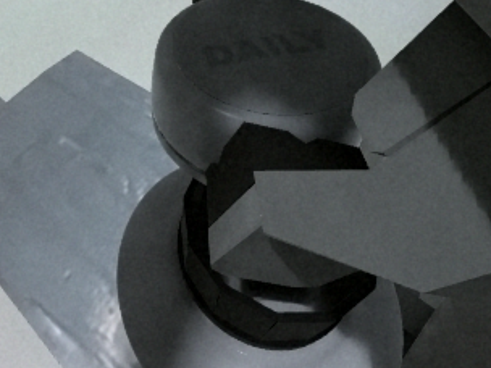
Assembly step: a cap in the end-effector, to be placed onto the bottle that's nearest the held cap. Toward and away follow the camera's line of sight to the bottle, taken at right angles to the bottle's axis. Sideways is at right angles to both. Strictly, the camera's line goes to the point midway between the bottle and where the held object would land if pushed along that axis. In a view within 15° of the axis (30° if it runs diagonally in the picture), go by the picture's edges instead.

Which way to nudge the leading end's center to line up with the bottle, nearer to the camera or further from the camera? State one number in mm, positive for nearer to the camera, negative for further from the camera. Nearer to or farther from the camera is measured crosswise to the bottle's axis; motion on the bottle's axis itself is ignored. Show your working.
Leading end at (246, 113), bottle at (276, 216)
Gap along the axis ≈ 5.9 mm
Pushed straight on, it lands at (242, 129)
Its miss has a component of 68.0 px further from the camera
Scale that way ≈ 4.09 px/mm
Offset = 68.0 / 4.09 = 16.6 mm
So: 16.6

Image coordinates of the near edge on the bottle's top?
(249, 310)

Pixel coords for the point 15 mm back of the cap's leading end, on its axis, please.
(260, 60)

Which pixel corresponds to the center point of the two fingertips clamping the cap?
(228, 110)

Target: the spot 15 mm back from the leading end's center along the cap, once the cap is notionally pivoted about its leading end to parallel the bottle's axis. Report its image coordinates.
(259, 61)
